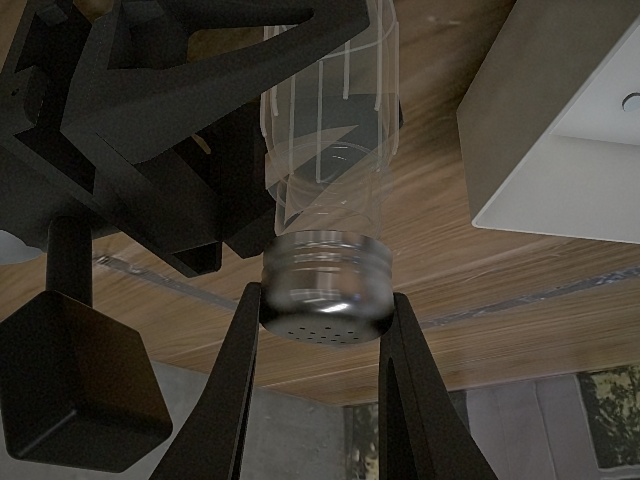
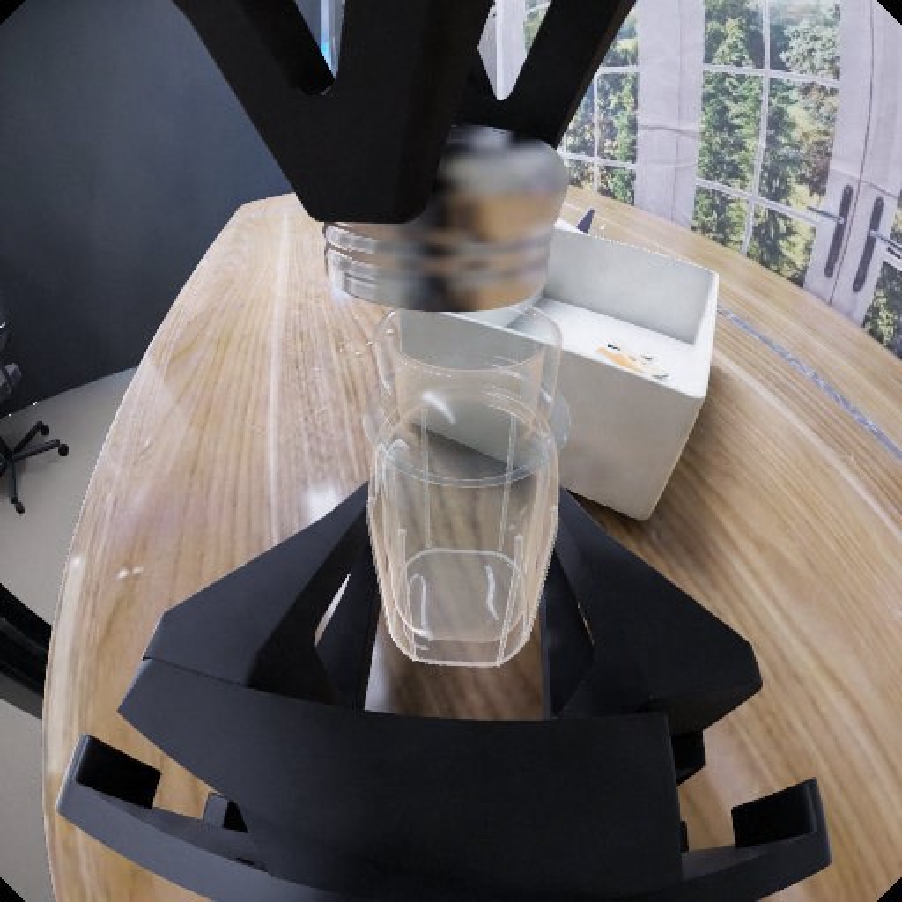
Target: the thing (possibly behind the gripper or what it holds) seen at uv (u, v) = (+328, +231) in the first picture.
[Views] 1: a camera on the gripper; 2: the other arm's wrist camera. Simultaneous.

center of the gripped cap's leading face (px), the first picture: [327, 255]
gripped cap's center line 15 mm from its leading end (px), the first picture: [324, 312]
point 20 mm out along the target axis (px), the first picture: [326, 298]
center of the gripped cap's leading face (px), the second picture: [436, 261]
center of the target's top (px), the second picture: [468, 327]
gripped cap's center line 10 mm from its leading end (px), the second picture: [440, 199]
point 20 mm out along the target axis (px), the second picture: [470, 203]
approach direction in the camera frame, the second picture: [0.00, 0.73, 0.69]
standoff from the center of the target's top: 10.4 mm
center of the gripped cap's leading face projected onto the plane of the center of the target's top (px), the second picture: [437, 321]
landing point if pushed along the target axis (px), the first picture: [328, 221]
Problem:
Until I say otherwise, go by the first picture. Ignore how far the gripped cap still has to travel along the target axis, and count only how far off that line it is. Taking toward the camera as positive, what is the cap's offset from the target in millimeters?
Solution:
5.5 mm
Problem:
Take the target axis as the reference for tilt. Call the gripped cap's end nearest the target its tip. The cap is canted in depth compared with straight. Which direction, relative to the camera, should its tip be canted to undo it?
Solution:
Away from the camera
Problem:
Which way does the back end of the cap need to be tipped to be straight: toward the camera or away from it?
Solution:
The back end needs to be tipped toward the camera.
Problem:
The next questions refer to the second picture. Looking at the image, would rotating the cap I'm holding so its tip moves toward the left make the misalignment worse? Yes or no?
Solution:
Yes
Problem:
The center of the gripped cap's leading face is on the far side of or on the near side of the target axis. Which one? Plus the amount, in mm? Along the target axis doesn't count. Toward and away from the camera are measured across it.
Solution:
2.3 mm to the far side
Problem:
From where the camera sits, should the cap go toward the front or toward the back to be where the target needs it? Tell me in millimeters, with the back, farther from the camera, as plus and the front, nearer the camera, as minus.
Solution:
-2.3 mm
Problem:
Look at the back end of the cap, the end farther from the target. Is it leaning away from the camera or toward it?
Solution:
Toward it
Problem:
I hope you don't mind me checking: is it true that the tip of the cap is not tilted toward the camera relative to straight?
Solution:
Yes
